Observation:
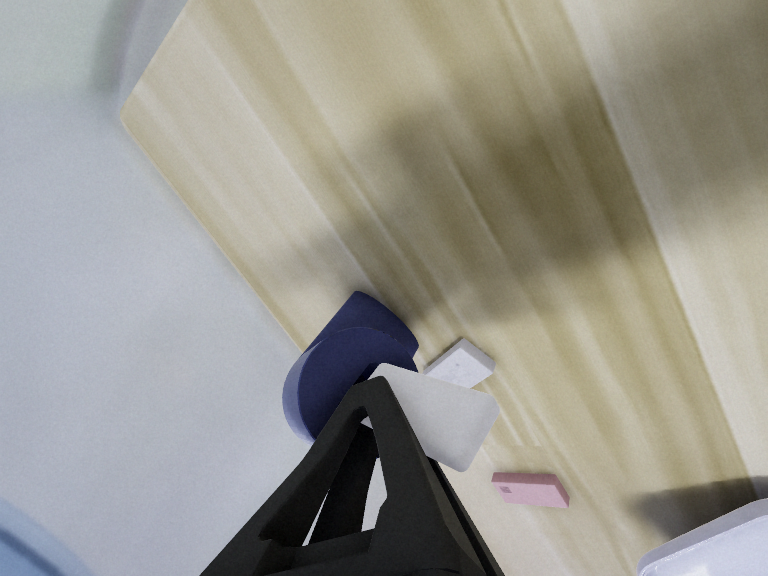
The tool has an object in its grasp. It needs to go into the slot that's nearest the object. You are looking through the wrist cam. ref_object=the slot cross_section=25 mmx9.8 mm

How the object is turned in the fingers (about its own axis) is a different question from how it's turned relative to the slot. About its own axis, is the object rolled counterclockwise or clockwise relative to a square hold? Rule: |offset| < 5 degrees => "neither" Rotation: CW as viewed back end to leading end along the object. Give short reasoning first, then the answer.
Across its leading end, its midline runs from [348, 414] to [385, 366]
Square in the fingers, that would run from [348, 414] to [384, 366]
So it's rolled about 1° clockwise
Answer: neither

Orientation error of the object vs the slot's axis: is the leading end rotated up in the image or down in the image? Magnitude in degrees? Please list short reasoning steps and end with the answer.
Leading end at [367, 389]
50 mm back along its center line: [474, 431]
If it were straight, that would be at [424, 380]
The difference has a component of 61.5 px down in the image
At about 3.67 px/mm, that's 61.5 / 3.67 = 16.8 mm
Its back end leans asin(16.8 / 50) = 20° that way, so its leading end points up in the image
Answer: 20 degrees up

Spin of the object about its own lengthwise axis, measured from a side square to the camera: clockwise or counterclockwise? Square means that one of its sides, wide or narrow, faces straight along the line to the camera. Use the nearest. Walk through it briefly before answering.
Across its leading end, its midline runs from [348, 414] to [385, 366]
Square to the camera, that would run from [356, 419] to [378, 360]
So it's rolled about 23° clockwise
Answer: Clockwise

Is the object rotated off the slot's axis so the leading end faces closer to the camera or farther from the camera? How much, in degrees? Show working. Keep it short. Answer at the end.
Leading end at [367, 389]
50 mm back along its center line: [474, 431]
If it were straight, that would be at [424, 380]
The difference has a component of 49.6 px farther from the camera
At about 3.09 px/mm, that's 49.6 / 3.09 = 16.1 mm
Its back end leans asin(16.1 / 50) = 19° that way, so its leading end points closer to the camera
Answer: 19 degrees closer

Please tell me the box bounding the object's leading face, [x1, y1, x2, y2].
[342, 359, 390, 420]

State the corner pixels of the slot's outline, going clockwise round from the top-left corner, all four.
[372, 359], [390, 374], [353, 425], [334, 408]

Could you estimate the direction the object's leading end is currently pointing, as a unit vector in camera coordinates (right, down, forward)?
[-0.66, -0.06, 0.75]

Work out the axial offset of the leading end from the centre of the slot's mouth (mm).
6.3

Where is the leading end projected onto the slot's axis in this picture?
[368, 390]
